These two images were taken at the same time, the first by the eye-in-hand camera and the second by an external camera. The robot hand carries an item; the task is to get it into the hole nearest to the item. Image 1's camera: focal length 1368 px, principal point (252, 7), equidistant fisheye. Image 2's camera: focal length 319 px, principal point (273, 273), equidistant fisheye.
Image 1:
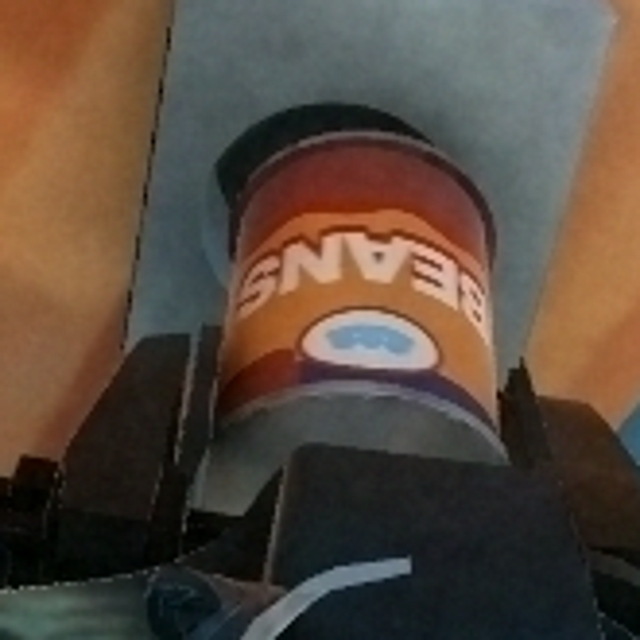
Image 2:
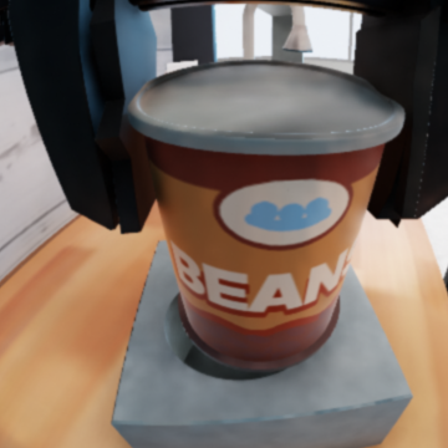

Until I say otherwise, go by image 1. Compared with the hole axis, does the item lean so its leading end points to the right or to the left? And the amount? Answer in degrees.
1 degree right

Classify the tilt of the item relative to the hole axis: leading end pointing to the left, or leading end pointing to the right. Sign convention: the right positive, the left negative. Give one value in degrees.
1

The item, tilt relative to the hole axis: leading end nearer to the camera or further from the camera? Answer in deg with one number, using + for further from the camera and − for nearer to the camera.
-12
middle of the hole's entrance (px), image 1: (332, 225)
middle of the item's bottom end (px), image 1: (362, 240)
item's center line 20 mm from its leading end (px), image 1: (359, 320)
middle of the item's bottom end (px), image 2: (259, 297)
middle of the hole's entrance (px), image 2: (242, 313)
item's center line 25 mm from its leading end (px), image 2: (261, 230)
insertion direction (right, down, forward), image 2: [0.00, 0.79, 0.61]
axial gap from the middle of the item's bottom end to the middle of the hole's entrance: 4.9 mm
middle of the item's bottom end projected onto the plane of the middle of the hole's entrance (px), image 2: (259, 310)
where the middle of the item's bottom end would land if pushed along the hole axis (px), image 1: (362, 226)
